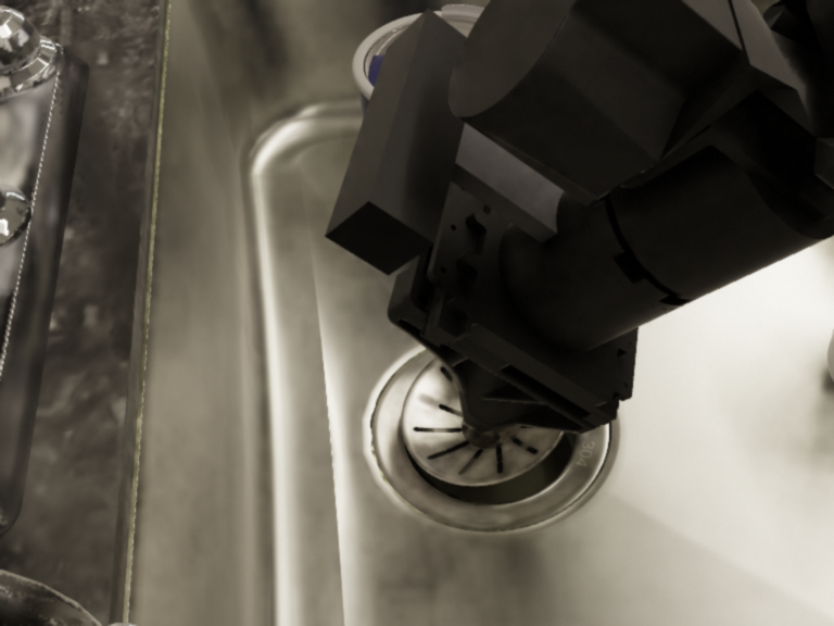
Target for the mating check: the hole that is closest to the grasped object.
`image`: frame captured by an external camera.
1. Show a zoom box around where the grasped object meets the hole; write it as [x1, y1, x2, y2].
[260, 126, 760, 626]
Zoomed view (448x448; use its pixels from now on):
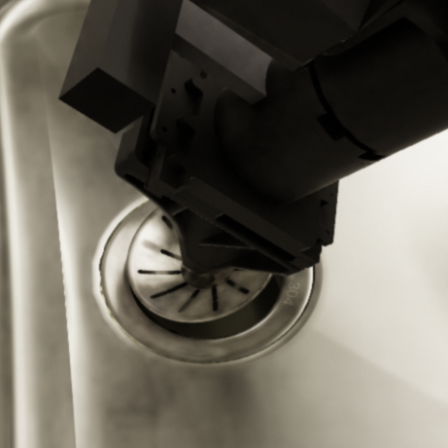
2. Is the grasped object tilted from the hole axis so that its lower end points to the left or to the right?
Right
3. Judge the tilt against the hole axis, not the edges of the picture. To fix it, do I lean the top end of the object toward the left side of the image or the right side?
Right side
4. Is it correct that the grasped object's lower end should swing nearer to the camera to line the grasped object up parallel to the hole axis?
Yes
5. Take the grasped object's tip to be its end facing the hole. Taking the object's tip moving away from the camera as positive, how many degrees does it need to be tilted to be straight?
-2°
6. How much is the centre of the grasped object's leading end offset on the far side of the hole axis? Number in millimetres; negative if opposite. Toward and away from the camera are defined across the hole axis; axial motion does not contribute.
-4
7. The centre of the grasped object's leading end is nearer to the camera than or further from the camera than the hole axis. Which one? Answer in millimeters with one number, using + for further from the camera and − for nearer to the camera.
-4
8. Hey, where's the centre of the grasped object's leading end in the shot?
[208, 267]
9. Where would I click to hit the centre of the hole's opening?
[205, 266]
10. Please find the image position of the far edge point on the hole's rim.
[201, 182]
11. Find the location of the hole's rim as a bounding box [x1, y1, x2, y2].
[97, 182, 318, 364]
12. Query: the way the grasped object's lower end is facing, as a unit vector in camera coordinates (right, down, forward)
[0.30, 0.62, 0.73]
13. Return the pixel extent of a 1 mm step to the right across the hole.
1.8
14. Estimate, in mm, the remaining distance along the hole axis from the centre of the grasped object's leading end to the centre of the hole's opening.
5 mm
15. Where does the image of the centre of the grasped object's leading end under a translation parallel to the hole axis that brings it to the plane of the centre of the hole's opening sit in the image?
[209, 272]
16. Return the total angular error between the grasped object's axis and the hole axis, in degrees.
13 degrees
